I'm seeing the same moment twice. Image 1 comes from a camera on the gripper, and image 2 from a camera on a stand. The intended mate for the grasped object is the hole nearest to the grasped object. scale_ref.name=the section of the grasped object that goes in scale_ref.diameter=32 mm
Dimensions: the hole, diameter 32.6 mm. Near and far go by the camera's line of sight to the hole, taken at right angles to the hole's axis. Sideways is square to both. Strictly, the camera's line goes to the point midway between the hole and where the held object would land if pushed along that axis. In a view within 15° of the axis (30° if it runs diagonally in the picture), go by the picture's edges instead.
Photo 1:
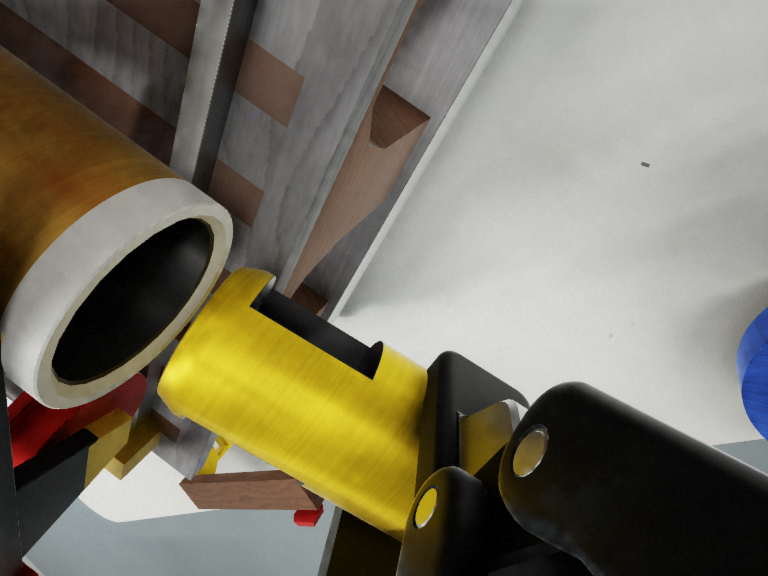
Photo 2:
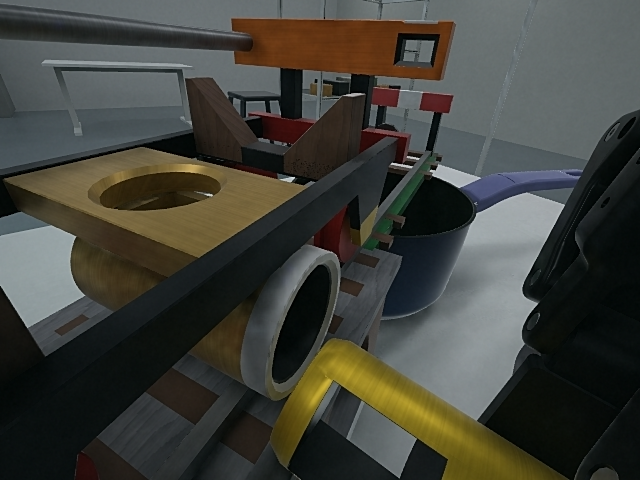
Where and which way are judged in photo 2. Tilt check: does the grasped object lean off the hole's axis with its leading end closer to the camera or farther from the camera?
Closer
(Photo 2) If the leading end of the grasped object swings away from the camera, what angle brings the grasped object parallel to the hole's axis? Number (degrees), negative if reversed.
6
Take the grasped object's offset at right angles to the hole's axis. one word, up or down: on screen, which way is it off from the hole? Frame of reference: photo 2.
down
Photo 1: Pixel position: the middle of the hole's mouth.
(147, 306)
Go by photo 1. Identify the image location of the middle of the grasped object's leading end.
(202, 328)
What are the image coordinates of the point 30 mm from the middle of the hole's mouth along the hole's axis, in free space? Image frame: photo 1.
(294, 413)
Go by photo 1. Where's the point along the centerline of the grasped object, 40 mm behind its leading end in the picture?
(375, 430)
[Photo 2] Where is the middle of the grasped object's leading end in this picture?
(304, 387)
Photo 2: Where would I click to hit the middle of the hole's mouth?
(309, 322)
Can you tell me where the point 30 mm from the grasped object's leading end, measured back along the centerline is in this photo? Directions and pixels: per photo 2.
(413, 466)
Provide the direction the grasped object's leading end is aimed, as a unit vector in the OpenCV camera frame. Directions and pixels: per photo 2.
[-0.84, -0.45, 0.31]
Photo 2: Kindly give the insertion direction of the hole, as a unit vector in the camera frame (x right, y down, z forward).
[-0.89, -0.29, 0.35]
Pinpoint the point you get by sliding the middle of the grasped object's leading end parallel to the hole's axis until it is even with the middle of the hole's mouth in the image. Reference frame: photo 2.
(287, 378)
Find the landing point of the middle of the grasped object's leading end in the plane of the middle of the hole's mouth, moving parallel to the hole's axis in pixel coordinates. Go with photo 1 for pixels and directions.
(181, 313)
